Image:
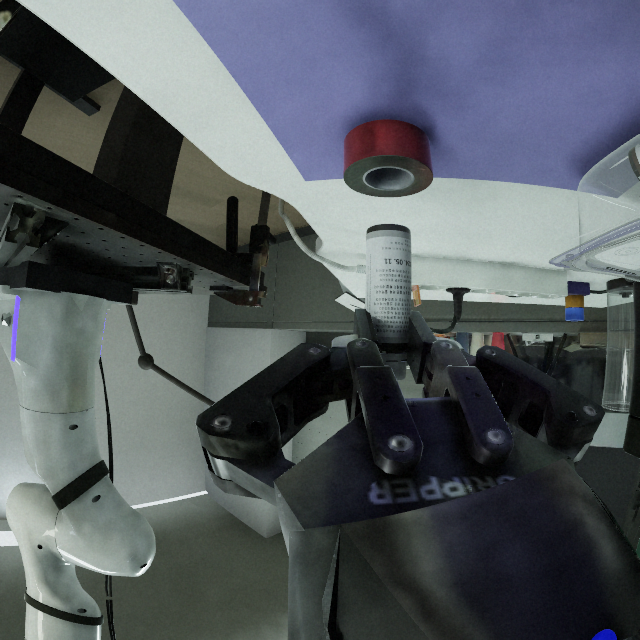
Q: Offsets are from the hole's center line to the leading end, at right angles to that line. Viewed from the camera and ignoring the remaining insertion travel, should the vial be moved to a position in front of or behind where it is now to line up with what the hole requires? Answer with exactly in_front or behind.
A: behind

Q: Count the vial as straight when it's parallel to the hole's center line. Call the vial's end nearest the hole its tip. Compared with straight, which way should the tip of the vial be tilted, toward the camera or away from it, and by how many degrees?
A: Away from the camera, 4°
